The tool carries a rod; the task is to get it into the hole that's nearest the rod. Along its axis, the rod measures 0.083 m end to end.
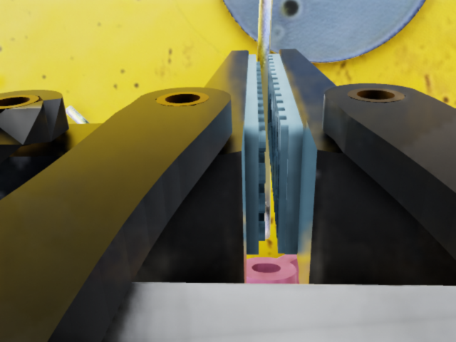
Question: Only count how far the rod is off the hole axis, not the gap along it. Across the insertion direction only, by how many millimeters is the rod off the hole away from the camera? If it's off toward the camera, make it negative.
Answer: +4 mm
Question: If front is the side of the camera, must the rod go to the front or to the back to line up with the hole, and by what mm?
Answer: To the front, 4 mm.
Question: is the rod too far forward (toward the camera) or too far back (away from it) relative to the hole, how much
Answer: too far back, 4 mm
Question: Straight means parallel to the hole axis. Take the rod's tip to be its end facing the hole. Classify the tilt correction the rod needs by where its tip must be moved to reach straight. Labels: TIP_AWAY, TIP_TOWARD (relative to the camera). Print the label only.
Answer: TIP_TOWARD
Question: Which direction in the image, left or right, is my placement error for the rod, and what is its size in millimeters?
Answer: Left, 1 mm
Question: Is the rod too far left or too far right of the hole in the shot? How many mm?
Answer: Left, 1 mm
